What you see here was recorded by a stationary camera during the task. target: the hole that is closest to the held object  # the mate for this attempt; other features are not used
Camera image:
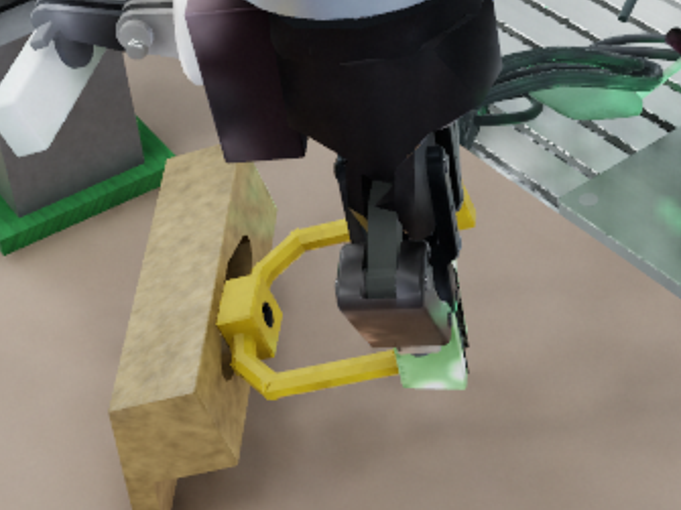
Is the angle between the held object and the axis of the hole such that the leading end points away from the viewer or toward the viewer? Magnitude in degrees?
Away, 2°
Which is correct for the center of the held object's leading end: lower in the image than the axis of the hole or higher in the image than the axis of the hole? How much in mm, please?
Lower, 6.3 mm
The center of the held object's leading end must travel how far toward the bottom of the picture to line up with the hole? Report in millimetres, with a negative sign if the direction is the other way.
-6.3
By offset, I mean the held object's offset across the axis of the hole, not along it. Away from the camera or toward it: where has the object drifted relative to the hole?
Toward it
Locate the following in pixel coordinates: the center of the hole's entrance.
[237, 305]
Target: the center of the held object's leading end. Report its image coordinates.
[231, 322]
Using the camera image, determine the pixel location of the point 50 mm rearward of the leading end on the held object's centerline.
[348, 297]
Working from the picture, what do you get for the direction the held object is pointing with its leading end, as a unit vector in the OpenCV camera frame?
[-0.88, 0.21, 0.42]
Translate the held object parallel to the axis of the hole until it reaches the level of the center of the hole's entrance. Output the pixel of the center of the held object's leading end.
[229, 323]
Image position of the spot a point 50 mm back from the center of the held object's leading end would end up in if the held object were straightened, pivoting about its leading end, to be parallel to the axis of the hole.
[348, 294]
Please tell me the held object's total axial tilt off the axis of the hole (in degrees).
2°
